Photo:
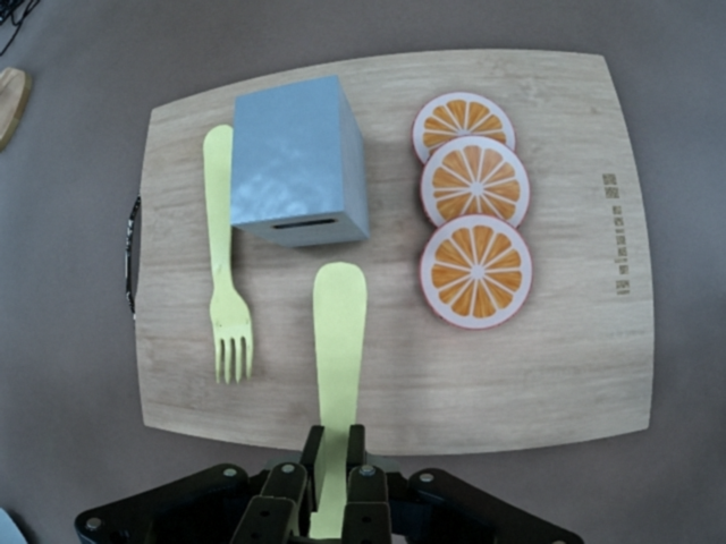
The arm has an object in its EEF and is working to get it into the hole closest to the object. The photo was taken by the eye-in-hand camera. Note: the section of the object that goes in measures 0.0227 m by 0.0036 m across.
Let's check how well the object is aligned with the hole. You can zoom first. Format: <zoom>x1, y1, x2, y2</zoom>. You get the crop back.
<zoom>170, 80, 520, 430</zoom>
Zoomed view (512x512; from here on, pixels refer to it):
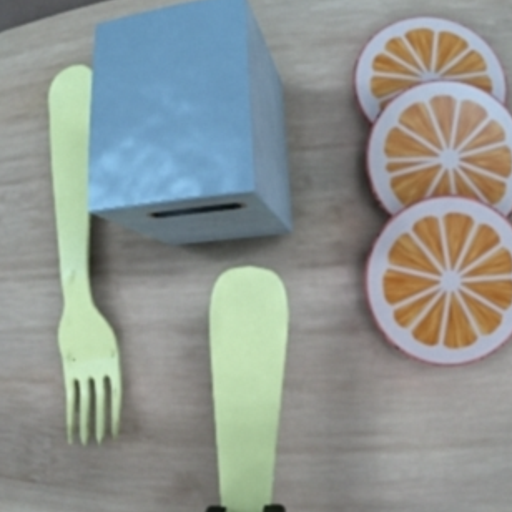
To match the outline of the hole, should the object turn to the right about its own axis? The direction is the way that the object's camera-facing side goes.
No
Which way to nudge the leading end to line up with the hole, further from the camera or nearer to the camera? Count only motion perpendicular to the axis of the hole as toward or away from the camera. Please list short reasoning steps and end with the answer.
Leading end at [248, 265], hole at [195, 210]
Gap along the axis ≈ 15.5 mm
Pushed straight in, it lands at [245, 213]
Its miss has a component of 5.3 px further from the camera
Scale that way ≈ 0.79 px/mm
Offset = 5.3 / 0.79 = 6.7 mm
=> Nearer
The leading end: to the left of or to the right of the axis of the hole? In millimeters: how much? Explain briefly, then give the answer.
Leading end at [248, 265], hole at [195, 210]
Gap along the axis ≈ 15.5 mm
Pushed straight in, it lands at [245, 213]
Its miss has a component of 49.8 px to the right
Scale that way ≈ 3.5 px/mm
Offset = 49.8 / 3.5 = 14.2 mm
=> Right, 14.2 mm
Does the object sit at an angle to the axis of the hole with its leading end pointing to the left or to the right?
Right
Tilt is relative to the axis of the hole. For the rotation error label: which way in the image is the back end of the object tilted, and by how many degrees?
Left, 3°
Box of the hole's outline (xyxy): [148, 202, 244, 218]
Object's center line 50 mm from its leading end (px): [250, 439]
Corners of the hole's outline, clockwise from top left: [148, 213], [237, 202], [244, 208], [157, 218]
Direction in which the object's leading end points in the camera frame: [-0.01, -1.00, 0.09]
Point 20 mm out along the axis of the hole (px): [198, 282]
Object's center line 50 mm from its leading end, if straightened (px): [259, 439]
